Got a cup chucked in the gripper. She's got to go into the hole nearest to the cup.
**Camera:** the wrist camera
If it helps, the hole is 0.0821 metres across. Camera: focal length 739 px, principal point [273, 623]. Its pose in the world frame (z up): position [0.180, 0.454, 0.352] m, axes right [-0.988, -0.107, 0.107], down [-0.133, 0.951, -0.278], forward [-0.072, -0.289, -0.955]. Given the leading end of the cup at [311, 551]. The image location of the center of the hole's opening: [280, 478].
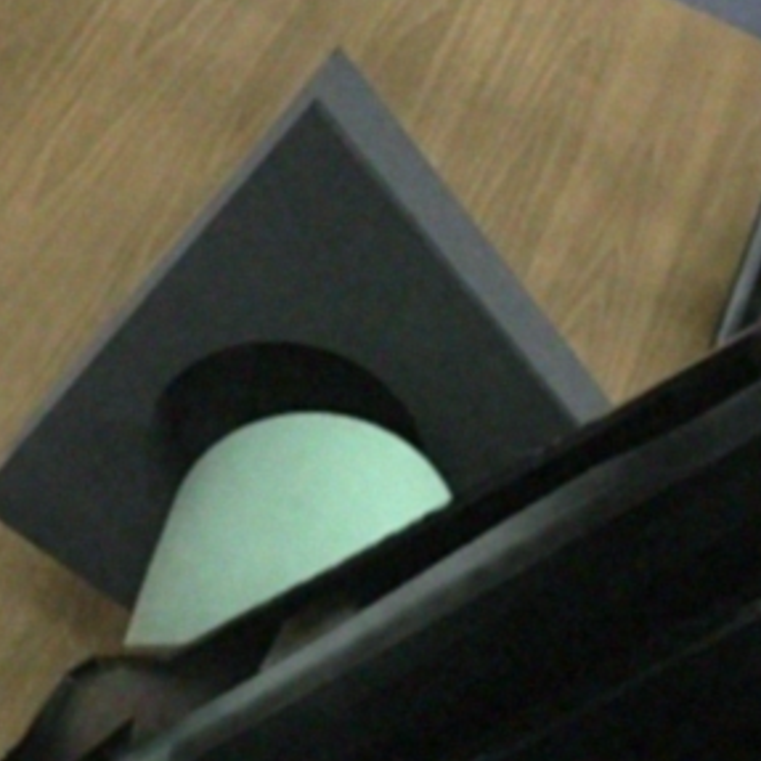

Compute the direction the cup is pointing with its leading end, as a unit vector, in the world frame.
[-0.12, -0.82, -0.56]

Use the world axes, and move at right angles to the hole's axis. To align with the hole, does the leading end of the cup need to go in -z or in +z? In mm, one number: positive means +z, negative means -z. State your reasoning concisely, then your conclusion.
Move right ≈ -12.6 mm, along [-1.00, 0.09, 0.05]
Move away from the camera ≈ -5.8 mm, along [-0.01, 0.42, -0.91]
z: -12.6 × 0.05 + -5.8 × -0.91 = 4.6 mm
So: 4.6

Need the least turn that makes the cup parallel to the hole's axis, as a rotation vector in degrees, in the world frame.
[-9, 0, 1]

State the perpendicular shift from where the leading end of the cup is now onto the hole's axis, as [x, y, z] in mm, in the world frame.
[12.6, -3.6, 4.7]

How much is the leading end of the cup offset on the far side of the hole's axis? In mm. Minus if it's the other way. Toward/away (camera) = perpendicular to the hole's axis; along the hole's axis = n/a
5.8

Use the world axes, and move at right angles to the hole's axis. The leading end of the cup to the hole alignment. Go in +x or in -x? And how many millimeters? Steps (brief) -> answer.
Move right ≈ -12.6 mm, along [-1.00, 0.09, 0.05]
Move away from the camera ≈ -5.8 mm, along [-0.01, 0.42, -0.91]
x: -12.6 × -1.0 + -5.8 × -0.01 = 12.7 mm
So: +x, 12.7 mm

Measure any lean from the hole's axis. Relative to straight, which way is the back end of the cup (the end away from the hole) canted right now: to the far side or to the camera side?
Camera side

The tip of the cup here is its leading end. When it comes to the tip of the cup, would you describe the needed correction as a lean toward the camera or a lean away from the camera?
Toward
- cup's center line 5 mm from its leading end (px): [309, 561]
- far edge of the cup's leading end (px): [286, 658]
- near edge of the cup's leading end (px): [343, 414]
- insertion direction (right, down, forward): [0.15, -0.73, 0.67]
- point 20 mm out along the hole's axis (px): [269, 522]
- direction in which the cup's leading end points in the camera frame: [0.14, -0.61, 0.78]
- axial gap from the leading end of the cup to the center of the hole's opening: 21.5 mm
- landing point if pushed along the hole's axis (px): [320, 502]
